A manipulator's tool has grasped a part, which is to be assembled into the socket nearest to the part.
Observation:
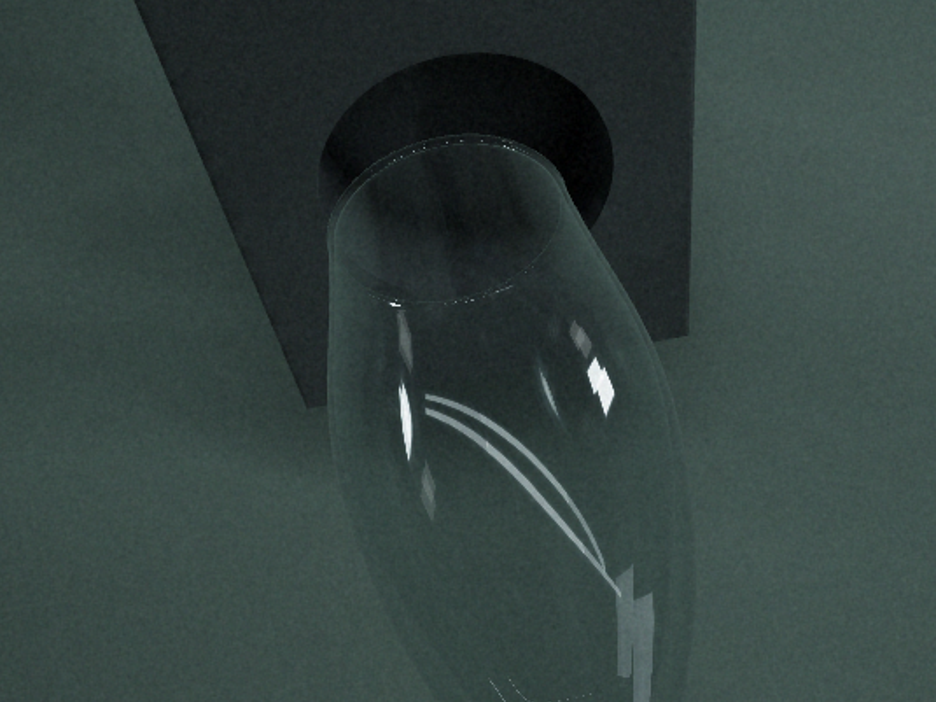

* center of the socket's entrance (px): (467, 186)
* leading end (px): (449, 226)
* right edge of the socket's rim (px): (613, 159)
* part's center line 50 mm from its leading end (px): (503, 439)
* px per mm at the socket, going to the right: 5.0
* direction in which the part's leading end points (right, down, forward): [-0.20, -0.76, 0.61]
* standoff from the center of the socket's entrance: 4.4 mm
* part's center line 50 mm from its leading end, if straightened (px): (482, 419)
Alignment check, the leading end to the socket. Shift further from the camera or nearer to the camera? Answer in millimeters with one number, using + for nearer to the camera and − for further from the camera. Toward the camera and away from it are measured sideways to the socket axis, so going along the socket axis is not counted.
5.5
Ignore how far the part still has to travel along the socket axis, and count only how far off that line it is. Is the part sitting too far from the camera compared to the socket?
Yes
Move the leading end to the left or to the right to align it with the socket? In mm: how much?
right, 5.0 mm
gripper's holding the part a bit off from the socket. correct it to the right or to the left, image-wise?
to the right
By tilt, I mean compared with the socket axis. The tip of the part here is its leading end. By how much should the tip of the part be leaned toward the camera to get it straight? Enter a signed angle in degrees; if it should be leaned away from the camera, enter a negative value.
-8°
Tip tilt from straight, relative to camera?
8° toward the camera.
